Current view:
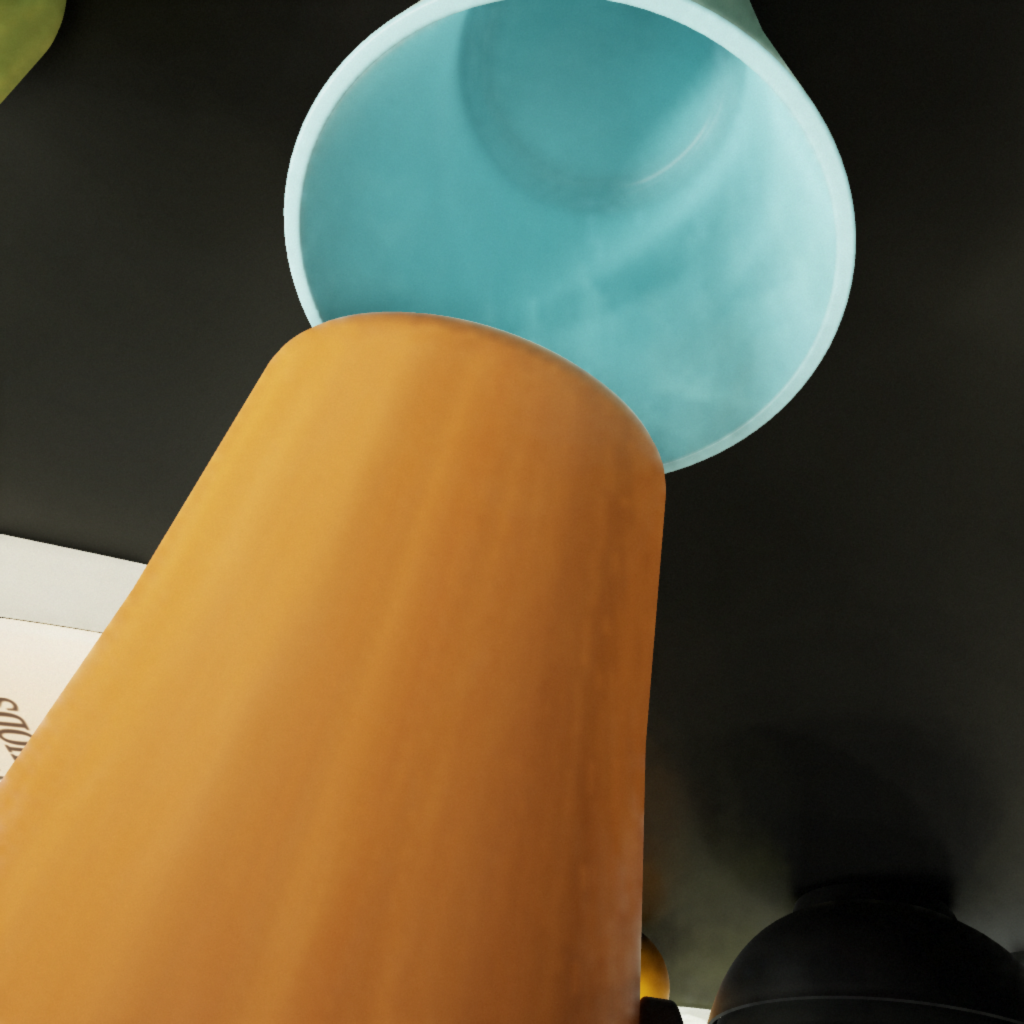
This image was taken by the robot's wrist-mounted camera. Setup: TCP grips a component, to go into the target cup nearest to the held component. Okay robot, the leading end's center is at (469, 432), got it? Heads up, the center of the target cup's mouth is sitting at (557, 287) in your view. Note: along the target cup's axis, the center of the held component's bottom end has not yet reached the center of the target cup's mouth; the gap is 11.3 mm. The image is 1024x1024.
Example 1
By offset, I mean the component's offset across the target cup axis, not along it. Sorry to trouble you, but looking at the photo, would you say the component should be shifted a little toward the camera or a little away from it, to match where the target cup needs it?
toward
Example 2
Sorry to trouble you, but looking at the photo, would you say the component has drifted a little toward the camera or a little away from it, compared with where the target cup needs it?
away
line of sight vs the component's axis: 59.8°
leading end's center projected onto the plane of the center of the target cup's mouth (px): (482, 384)
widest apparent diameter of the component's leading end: 383 px
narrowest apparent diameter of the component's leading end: 195 px
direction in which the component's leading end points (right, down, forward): [0.24, -0.87, 0.44]
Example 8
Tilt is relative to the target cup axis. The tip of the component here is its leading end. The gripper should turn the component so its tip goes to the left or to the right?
So the tip goes to the left.
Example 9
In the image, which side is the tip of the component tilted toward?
Right
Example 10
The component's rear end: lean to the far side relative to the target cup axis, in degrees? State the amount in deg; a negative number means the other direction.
16.1
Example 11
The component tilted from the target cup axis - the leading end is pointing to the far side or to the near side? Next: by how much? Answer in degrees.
near side, 16.1°
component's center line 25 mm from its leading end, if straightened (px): (436, 561)
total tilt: 16.4°
